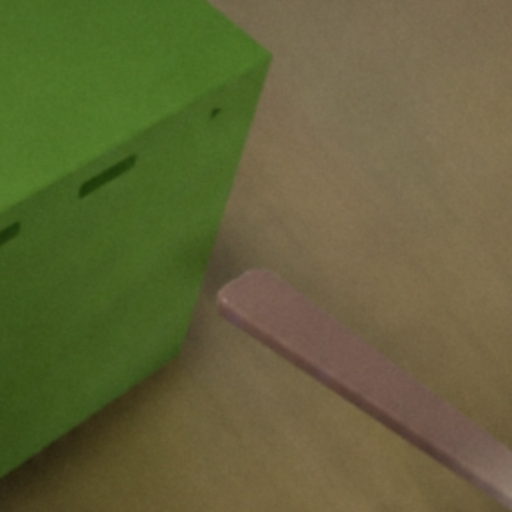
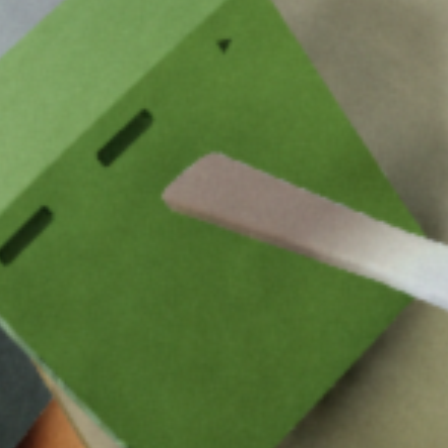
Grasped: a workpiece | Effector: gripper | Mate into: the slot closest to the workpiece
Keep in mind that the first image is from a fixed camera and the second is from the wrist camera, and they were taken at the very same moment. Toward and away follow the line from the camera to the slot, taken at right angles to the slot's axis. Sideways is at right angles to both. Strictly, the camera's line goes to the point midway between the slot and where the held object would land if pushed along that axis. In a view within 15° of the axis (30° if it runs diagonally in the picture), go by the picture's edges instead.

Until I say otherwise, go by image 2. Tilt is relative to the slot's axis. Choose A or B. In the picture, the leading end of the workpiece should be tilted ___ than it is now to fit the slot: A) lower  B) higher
B
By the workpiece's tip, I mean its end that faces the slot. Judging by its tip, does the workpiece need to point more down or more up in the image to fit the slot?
up
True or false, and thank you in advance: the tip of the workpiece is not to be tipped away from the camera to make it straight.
True
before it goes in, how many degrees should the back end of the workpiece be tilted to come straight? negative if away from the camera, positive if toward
-6.1°
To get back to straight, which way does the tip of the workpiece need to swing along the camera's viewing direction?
Toward the camera
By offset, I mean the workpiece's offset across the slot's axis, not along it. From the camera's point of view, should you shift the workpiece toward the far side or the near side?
The far side
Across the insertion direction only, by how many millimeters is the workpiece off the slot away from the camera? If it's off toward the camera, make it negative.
-3 mm
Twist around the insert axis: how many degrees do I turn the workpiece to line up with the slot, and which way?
5.5°, counterclockwise
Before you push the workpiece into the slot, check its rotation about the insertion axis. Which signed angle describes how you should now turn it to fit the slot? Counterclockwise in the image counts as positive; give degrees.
+5.5°
